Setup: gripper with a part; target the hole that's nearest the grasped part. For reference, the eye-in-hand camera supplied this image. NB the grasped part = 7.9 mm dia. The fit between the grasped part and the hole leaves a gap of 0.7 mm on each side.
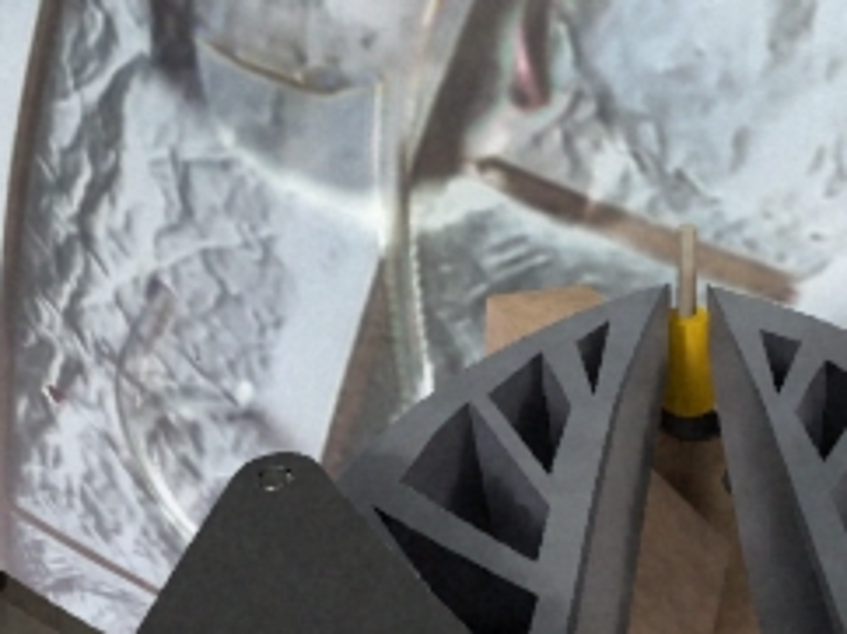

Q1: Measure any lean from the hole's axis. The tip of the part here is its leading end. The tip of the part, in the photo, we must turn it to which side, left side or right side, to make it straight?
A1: left
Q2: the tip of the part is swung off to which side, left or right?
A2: right
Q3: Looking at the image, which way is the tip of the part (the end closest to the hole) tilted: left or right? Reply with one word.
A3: right
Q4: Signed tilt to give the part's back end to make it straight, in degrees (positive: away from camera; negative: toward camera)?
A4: +5°
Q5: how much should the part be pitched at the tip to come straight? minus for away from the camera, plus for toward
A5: +5°
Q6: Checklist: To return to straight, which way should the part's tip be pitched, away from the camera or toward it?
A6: The tip should be pitched 5° toward the camera.
